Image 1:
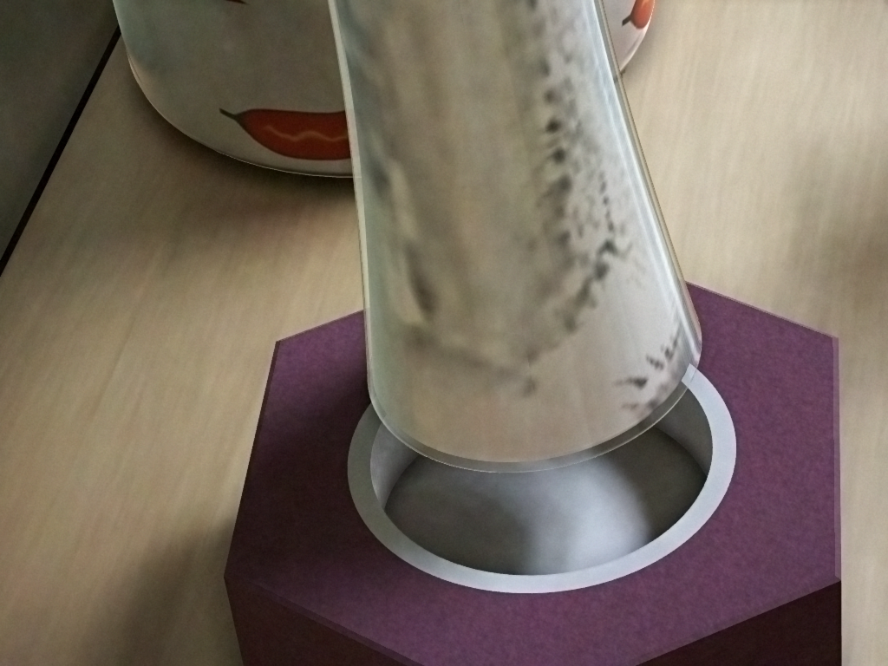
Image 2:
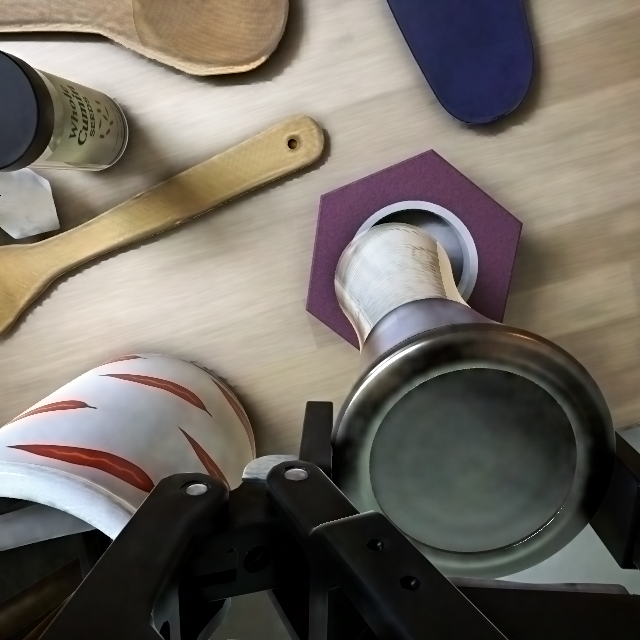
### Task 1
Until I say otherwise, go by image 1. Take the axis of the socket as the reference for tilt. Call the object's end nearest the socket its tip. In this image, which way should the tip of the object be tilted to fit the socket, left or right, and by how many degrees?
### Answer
Left, 4 degrees
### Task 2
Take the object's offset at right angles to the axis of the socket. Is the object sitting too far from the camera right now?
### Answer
Yes
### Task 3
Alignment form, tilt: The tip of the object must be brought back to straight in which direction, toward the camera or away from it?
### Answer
The tip must be brought back 2° away from the camera.
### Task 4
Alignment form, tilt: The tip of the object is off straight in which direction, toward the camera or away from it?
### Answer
The tip is off straight by 2° toward the camera.
